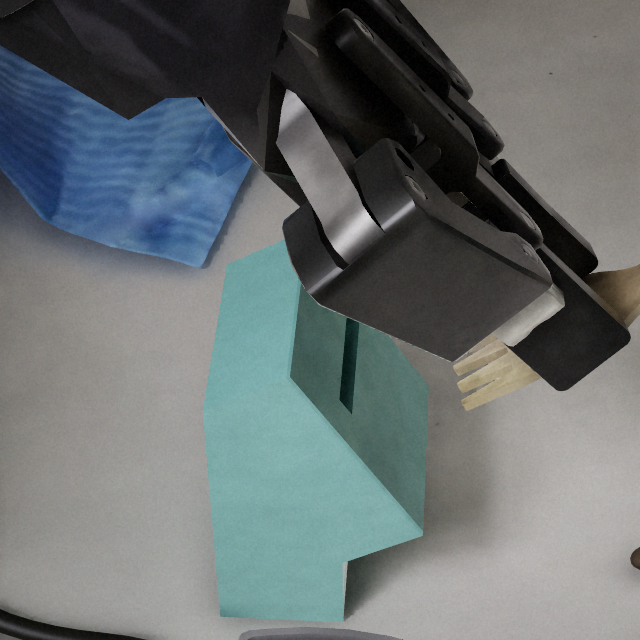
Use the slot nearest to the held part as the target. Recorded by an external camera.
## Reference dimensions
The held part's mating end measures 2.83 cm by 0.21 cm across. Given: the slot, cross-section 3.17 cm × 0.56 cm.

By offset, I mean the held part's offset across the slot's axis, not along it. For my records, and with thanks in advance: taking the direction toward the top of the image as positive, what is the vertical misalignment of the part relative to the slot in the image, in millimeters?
-13.8 mm
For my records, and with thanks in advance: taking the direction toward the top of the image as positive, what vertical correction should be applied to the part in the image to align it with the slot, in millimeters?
+13.8 mm
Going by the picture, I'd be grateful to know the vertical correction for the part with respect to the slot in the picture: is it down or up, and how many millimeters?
Up, 13.8 mm
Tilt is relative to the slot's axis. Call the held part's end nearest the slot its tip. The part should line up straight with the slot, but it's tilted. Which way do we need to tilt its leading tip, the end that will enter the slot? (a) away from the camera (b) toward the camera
a
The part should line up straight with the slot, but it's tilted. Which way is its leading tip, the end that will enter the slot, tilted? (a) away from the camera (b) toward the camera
b
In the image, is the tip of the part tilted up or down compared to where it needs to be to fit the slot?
down
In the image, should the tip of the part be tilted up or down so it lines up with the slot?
up
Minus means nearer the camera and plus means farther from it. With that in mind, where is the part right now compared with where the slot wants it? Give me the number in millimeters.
+17.7 mm
